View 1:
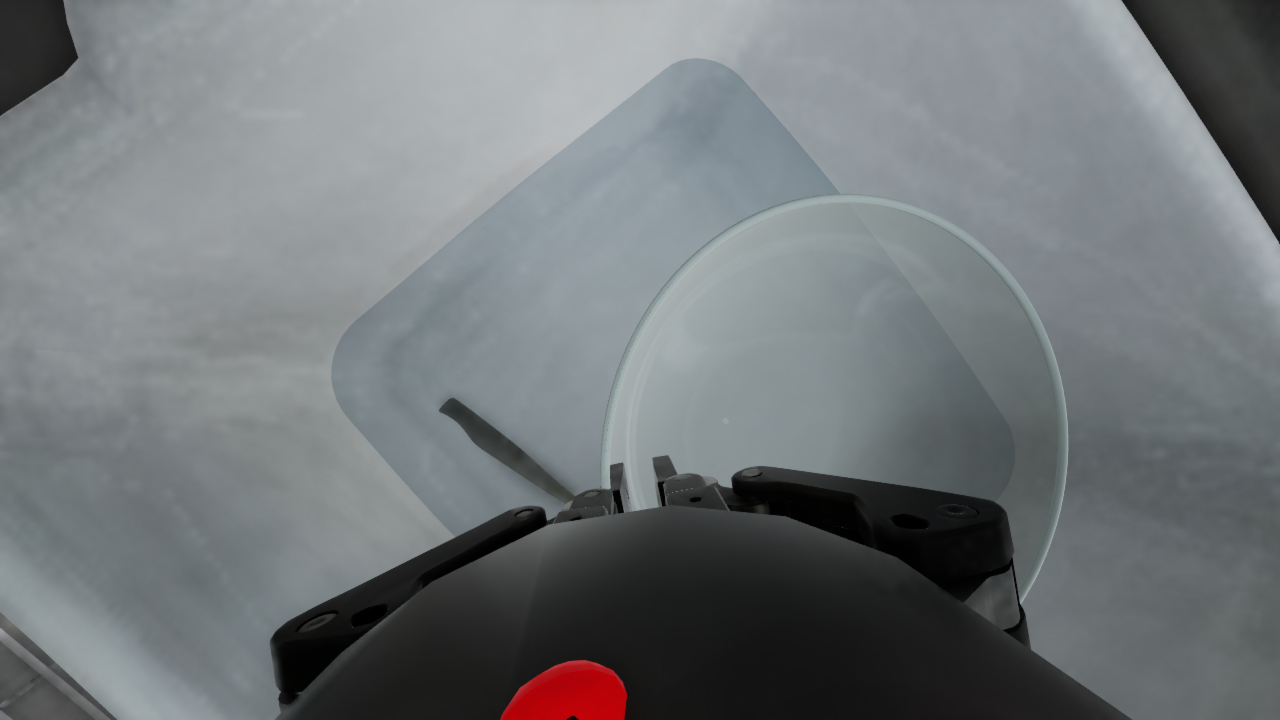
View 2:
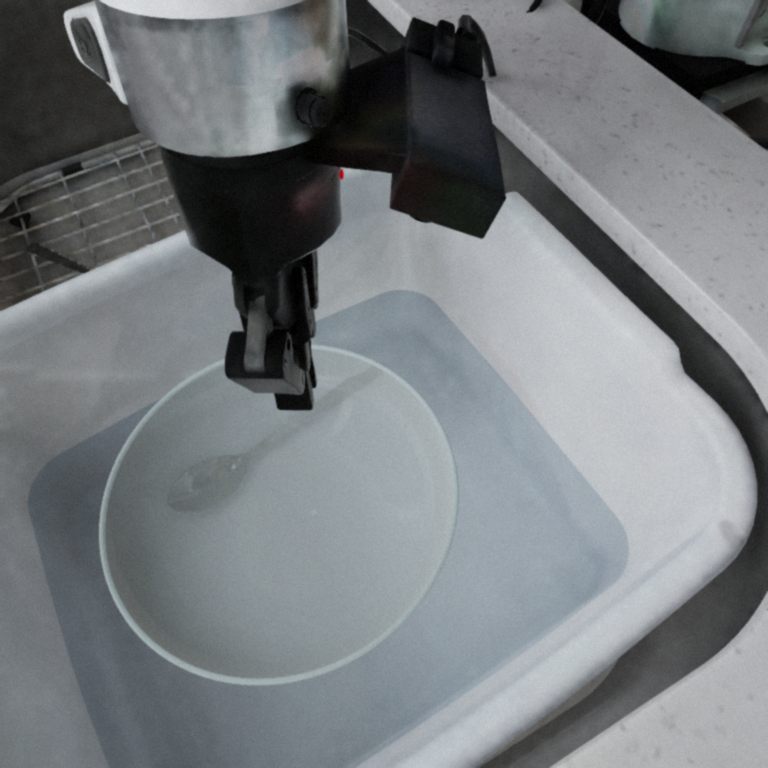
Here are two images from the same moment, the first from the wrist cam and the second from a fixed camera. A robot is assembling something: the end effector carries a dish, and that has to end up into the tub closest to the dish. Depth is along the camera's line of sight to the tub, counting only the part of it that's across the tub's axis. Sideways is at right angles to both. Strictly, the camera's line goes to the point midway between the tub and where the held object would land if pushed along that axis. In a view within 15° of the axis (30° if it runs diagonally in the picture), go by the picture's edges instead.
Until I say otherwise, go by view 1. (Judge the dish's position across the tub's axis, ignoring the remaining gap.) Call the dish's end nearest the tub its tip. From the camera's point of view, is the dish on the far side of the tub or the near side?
The far side
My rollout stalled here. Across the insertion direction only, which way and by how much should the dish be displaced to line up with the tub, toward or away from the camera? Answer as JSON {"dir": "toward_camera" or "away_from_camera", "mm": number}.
{"dir": "toward_camera", "mm": 16.1}
